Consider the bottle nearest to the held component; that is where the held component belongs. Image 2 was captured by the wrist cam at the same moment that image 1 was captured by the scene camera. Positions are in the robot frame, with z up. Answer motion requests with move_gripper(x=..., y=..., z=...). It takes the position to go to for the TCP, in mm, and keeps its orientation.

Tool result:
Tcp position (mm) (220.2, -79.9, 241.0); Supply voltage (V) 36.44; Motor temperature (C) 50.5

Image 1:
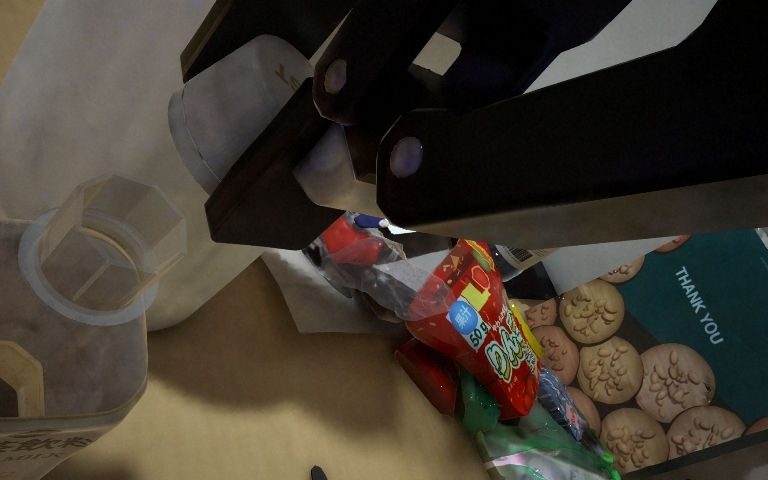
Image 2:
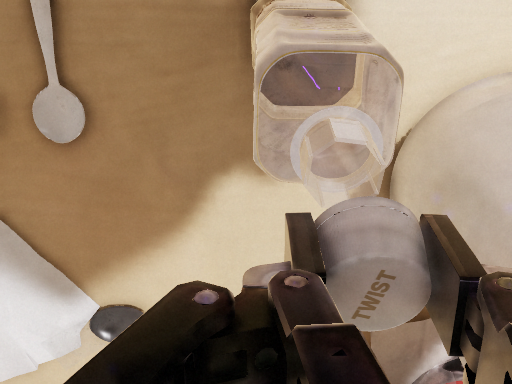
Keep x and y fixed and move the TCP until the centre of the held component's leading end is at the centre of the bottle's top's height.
move_gripper(x=220.2, y=-79.9, z=214.4)
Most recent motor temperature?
50.5 C
